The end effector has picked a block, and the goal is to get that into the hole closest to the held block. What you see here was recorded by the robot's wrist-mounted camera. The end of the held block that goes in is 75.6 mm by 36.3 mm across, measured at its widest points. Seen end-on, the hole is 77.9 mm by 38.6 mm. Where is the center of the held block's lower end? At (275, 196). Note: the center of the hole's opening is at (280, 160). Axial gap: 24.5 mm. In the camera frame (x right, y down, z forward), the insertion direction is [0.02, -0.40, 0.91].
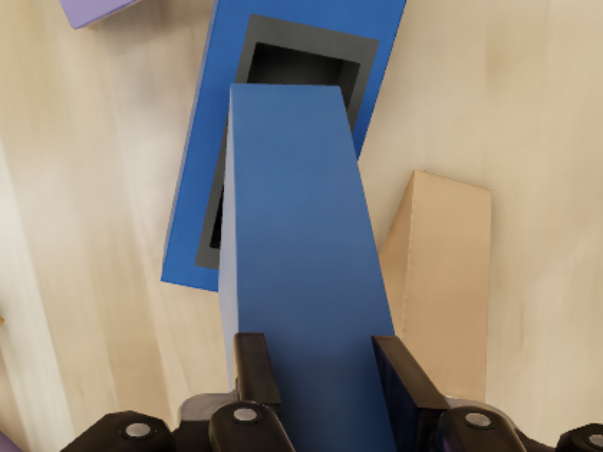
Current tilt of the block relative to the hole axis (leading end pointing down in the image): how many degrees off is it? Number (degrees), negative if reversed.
1

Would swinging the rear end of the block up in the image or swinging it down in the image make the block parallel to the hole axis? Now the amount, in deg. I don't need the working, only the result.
down, 1°

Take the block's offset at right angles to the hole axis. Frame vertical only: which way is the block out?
Toward the bottom

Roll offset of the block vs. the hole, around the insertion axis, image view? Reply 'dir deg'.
ccw 9

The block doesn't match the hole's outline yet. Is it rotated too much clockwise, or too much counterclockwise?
It's rotated too much counterclockwise.

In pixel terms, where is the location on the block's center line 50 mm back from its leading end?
(294, 233)

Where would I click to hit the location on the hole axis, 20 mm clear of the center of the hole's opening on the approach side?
(287, 170)

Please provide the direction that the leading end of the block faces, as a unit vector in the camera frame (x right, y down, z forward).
[0.02, -0.38, 0.92]

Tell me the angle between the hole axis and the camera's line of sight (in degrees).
13°

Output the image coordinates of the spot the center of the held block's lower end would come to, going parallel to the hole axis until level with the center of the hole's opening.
(267, 182)
